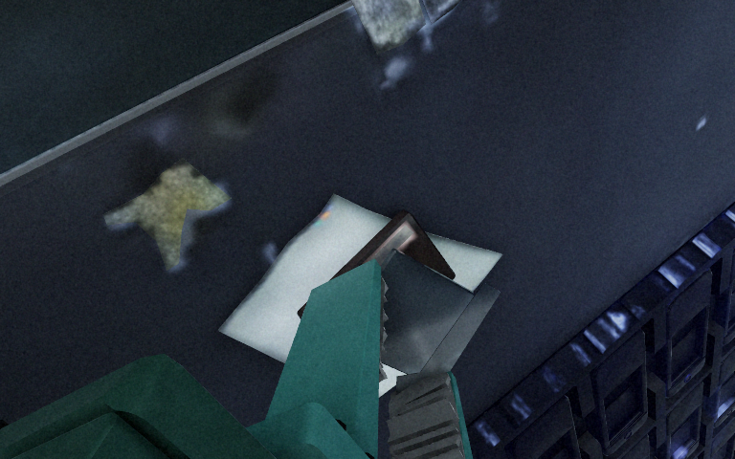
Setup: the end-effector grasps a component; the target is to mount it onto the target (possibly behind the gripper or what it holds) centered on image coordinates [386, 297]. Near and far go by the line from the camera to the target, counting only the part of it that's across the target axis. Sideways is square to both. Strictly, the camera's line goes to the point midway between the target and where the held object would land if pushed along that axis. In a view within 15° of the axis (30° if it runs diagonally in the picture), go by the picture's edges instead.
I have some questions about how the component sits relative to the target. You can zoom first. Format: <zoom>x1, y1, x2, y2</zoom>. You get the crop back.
<zoom>250, 120, 560, 430</zoom>
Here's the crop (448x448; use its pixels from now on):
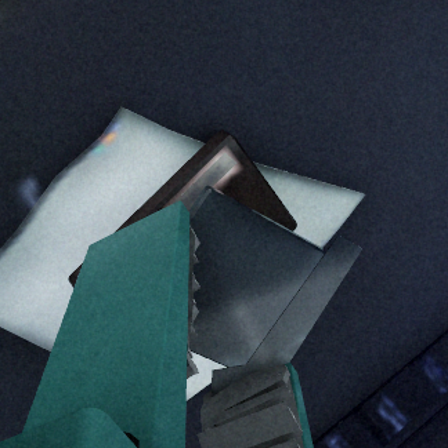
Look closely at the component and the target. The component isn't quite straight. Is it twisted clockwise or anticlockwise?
anticlockwise
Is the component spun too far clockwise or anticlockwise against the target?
anticlockwise
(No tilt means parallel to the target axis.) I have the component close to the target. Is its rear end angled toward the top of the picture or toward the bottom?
Bottom
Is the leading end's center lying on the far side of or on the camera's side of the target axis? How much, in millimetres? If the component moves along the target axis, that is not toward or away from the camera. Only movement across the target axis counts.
Camera's side, 0.6 mm
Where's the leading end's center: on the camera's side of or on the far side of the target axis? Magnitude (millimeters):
Camera's side, 0.6 mm
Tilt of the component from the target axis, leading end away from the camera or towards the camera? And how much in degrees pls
Away, 12.5 degrees
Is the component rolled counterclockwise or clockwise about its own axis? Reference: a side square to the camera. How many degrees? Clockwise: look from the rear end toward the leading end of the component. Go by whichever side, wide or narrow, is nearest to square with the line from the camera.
Counterclockwise, 30.1 degrees
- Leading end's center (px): (223, 280)
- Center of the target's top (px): (197, 256)
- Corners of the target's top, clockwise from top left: (72, 291), (233, 133), (301, 226), (163, 366)
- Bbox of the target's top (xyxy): [72, 133, 301, 366]
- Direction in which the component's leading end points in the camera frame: [-0.20, -0.32, 0.93]
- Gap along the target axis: 13.3 mm
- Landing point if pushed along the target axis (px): (196, 254)
